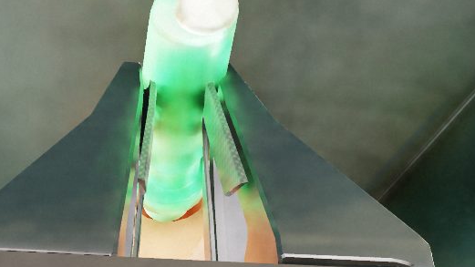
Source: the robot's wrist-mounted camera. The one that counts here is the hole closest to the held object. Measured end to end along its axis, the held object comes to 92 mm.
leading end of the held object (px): (166, 201)
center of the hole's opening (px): (168, 191)
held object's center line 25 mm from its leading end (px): (172, 161)
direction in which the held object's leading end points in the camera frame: [-0.06, 0.49, 0.87]
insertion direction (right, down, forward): [-0.07, 0.71, 0.70]
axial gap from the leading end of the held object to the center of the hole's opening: 0.001 m
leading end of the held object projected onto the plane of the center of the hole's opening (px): (166, 205)
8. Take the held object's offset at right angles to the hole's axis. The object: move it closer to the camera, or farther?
Farther
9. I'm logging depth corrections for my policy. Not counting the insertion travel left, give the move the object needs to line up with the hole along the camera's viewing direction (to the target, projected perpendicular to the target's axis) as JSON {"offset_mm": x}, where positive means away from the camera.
{"offset_mm": 4}
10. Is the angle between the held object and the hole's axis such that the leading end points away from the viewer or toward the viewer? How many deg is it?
16° away
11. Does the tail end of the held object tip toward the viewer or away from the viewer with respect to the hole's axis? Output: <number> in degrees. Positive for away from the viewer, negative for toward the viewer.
-16
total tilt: 16°
